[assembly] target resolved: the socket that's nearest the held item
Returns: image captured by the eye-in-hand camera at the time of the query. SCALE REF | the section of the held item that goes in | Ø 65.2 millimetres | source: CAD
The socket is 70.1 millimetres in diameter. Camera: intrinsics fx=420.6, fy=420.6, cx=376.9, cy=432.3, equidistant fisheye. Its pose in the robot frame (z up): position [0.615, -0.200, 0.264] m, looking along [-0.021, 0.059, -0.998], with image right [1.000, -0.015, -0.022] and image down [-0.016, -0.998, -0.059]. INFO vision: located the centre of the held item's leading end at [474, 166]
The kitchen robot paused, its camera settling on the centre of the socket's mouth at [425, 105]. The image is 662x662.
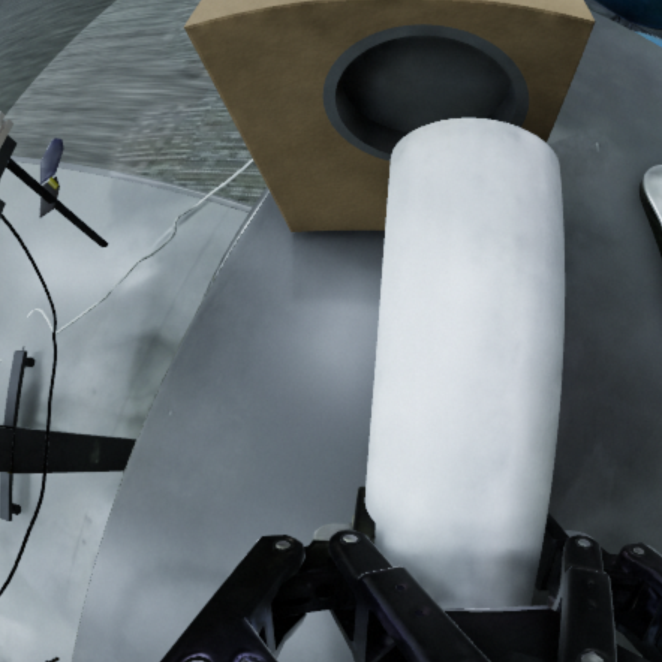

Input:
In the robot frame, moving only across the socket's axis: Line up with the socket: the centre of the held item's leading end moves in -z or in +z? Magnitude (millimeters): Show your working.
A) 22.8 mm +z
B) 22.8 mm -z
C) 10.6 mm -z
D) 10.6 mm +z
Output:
Move right ≈ -17.9 mm, along [0.99, -0.07, 0.15]
Move away from the camera ≈ -13.4 mm, along [0.15, -0.01, -0.99]
z: -17.9 × 0.15 + -13.4 × -0.99 = 10.6 mm
=> D
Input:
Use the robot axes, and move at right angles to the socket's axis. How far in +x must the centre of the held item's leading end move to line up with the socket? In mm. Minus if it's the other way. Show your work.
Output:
Move right ≈ -17.9 mm, along [0.99, -0.07, 0.15]
Move away from the camera ≈ -13.4 mm, along [0.15, -0.01, -0.99]
x: -17.9 × 0.99 + -13.4 × 0.15 = -19.7 mm
=> -19.7
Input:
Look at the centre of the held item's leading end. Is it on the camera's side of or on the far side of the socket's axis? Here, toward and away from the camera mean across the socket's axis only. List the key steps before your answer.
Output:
Leading end at [474, 166], socket at [425, 105]
Gap along the axis ≈ 22.5 mm
Pushed straight in, it lands at [471, 127]
Its miss has a component of 22.6 px away from the camera
Scale that way ≈ 1.68 px/mm
Offset = 22.6 / 1.68 = 13.5 mm
=> far side
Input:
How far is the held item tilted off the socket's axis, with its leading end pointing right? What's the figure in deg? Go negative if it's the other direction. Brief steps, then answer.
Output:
Leading end at [474, 166]
50 mm back along its center line: [472, 285]
If it were straight, that would be at [480, 279]
The difference has a component of 6.4 px left
At about 2.88 px/mm, that's 6.4 / 2.88 = 2.2 mm
Its tail end leans asin(2.2 / 50) = 3° that way, so its leading end points right
=> +3
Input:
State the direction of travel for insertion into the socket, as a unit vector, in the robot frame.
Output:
[0.07, 1.00, 0.00]
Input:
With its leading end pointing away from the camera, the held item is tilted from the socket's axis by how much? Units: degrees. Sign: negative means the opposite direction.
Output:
-8
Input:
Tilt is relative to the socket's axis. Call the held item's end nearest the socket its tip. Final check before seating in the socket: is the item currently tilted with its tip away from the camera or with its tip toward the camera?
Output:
It is tilted with its tip 8° toward the camera.
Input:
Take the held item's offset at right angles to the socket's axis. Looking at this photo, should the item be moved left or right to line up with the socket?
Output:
It should be moved left.
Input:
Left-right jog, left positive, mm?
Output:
17.9 mm
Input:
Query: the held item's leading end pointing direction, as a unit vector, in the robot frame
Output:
[0.09, 0.99, 0.14]
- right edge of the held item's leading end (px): [557, 175]
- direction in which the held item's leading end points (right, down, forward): [0.07, -0.99, -0.08]
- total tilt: 8°
